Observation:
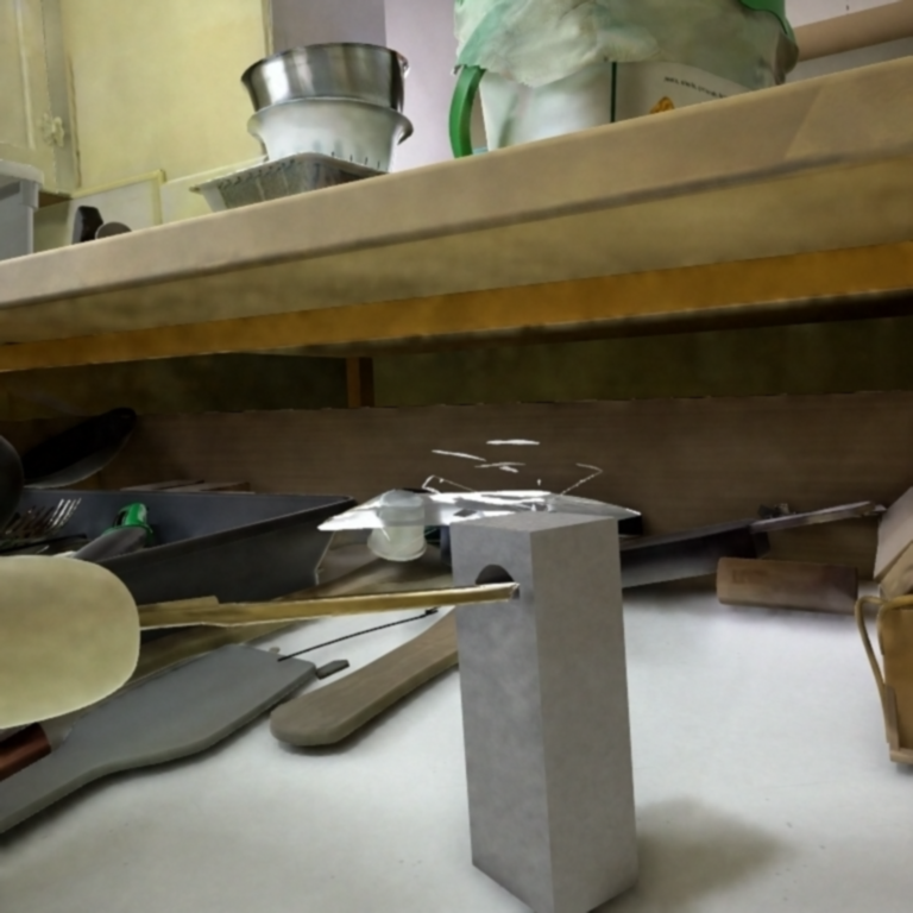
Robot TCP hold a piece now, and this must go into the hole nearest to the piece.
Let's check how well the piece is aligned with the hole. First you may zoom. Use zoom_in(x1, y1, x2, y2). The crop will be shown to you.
zoom_in(320, 440, 610, 730)
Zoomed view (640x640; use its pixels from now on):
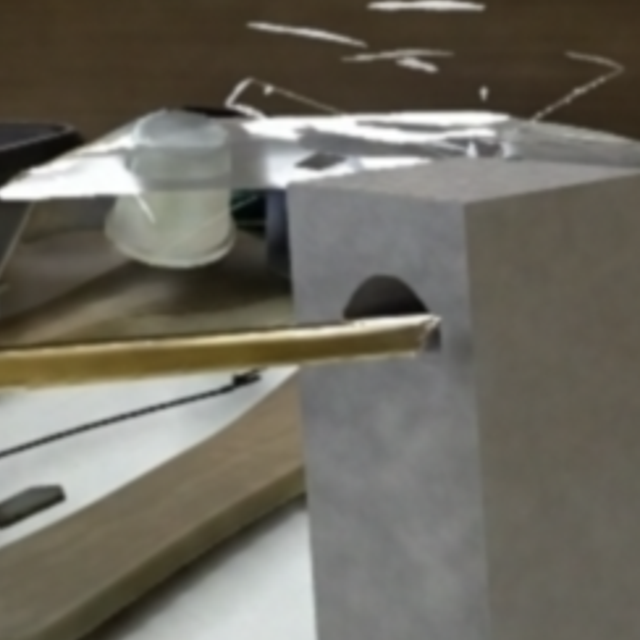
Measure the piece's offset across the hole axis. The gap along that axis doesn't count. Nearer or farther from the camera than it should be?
nearer
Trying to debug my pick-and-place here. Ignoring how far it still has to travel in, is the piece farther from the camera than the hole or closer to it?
Closer
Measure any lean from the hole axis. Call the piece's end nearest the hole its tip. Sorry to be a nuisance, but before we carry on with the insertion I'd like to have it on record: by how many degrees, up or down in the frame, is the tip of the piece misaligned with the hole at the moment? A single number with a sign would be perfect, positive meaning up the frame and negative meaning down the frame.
-3.1°
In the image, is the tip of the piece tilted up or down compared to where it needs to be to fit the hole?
down
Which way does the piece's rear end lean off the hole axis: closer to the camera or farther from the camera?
Closer
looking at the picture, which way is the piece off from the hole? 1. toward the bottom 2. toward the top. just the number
1
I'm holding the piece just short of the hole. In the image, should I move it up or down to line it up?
up
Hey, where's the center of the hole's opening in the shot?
(389, 315)
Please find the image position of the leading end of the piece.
(437, 319)
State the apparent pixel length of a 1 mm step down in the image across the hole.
11.3
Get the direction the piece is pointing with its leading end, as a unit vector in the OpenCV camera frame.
[0.79, 0.00, 0.62]
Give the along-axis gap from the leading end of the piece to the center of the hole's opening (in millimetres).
1.1 mm
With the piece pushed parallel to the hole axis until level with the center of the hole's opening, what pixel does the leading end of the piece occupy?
(447, 317)
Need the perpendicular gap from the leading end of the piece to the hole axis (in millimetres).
8.3 mm
